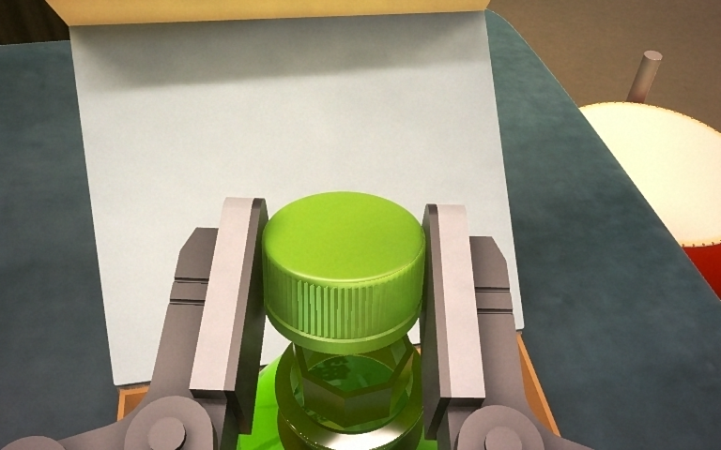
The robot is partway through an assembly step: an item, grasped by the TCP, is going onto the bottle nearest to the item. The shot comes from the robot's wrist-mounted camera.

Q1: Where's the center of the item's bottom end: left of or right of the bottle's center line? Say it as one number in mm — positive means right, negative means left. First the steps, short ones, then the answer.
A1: Bottom at (343, 298), bottle at (352, 343)
Gap along the axis ≈ 12.2 mm
Pushed straight on, it lands at (342, 334)
Its miss has a component of 10.3 px left
Scale that way ≈ 4.88 px/mm
Offset = 10.3 / 4.88 = 2.1 mm
Final answer: -2.1
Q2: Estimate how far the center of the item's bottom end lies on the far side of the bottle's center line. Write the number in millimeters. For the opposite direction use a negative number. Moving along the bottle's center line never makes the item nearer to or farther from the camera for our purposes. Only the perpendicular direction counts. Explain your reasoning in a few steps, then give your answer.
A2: Bottom at (343, 298), bottle at (352, 343)
Gap along the axis ≈ 12.2 mm
Pushed straight on, it lands at (342, 334)
Its miss has a component of 9.6 px away from the camera
Scale that way ≈ 4.12 px/mm
Offset = 9.6 / 4.12 = 2.3 mm
Final answer: 2.3
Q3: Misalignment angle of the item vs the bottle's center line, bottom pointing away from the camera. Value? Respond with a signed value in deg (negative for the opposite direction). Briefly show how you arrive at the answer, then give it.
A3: Bottom at (343, 298)
10 mm back along its center line: (343, 256)
If it were straight, that would be at (343, 264)
The difference has a component of 8.9 px away from the camera
At about 4.17 px/mm, that's 8.9 / 4.17 = 2.1 mm
Its upper end leans asin(2.1 / 10) = 12° that way, so its bottom points towards the camera
Final answer: -12
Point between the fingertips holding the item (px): (344, 255)
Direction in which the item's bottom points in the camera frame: [-0.02, 0.83, 0.56]
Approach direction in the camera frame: [-0.03, 0.69, 0.72]
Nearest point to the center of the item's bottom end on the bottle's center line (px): (354, 308)
